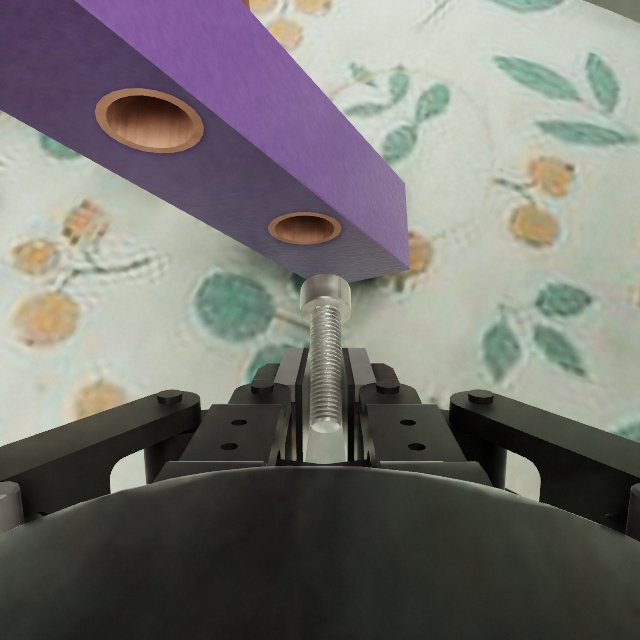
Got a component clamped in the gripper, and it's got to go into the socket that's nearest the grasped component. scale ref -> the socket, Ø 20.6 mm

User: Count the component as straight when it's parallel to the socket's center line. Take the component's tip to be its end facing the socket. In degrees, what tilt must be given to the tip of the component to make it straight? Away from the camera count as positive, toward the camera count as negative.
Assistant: -20°
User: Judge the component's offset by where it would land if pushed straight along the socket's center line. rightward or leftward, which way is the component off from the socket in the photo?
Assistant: rightward
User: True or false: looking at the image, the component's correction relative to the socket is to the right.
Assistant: False
